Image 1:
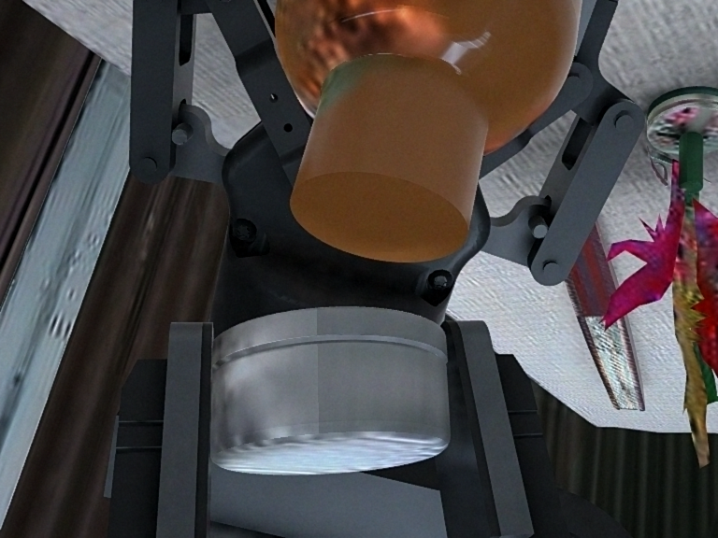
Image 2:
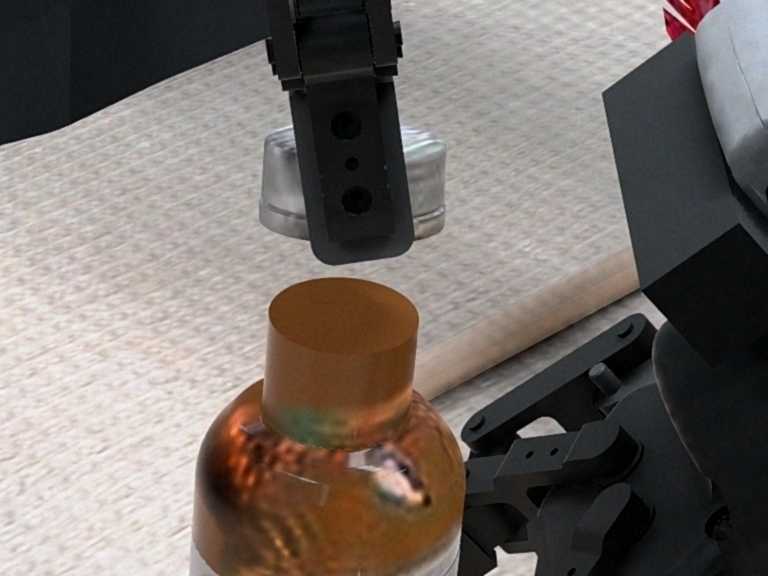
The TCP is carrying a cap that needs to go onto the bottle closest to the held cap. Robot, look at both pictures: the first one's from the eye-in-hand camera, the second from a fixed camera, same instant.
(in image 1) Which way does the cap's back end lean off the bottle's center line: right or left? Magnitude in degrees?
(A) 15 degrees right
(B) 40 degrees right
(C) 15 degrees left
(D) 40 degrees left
A

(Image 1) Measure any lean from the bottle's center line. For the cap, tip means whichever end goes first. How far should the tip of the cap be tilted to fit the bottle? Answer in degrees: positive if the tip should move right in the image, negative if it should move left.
+15°
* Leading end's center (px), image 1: (328, 346)
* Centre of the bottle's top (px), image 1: (378, 221)
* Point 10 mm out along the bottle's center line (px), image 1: (368, 269)
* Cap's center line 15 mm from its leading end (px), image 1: (333, 432)
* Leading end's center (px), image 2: (351, 222)
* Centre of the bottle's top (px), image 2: (343, 315)
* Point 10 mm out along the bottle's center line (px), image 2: (346, 276)
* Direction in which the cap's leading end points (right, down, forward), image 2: [-0.04, 0.96, 0.27]
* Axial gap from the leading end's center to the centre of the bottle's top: 26 mm
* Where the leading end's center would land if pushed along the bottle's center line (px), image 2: (345, 324)
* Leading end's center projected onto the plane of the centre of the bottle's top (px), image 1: (357, 216)
